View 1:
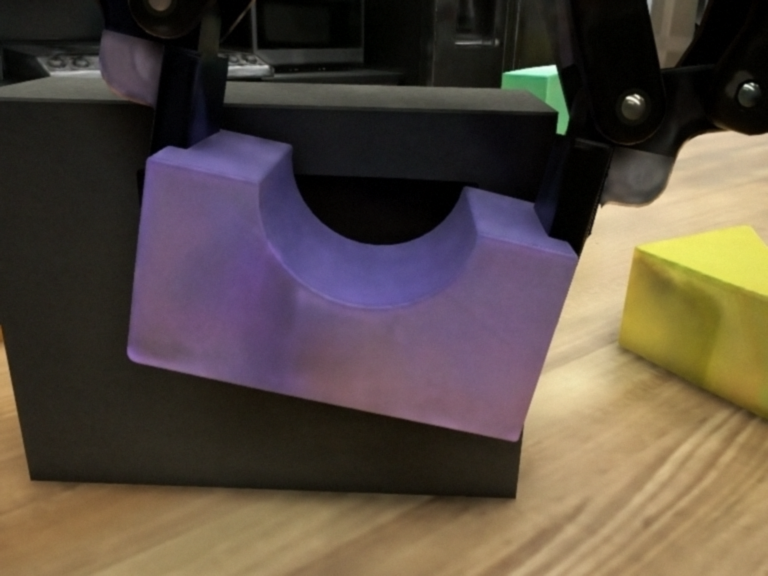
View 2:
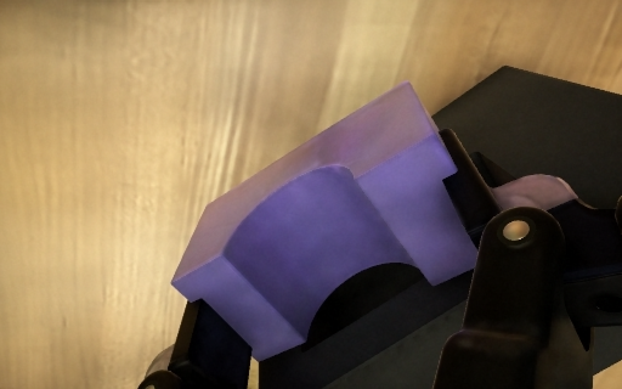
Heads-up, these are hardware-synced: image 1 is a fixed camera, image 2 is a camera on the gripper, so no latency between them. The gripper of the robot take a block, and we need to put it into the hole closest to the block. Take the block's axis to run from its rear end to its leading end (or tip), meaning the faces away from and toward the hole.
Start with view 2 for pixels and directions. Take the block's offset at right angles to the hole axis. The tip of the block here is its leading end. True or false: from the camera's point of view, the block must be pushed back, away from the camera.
True

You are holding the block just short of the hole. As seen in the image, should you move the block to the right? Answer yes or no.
Yes

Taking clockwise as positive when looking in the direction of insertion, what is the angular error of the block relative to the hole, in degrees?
11°

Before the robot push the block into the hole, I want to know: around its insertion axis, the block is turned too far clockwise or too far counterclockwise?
Too far clockwise

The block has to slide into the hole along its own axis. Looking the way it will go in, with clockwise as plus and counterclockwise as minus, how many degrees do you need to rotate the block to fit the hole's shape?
-11°
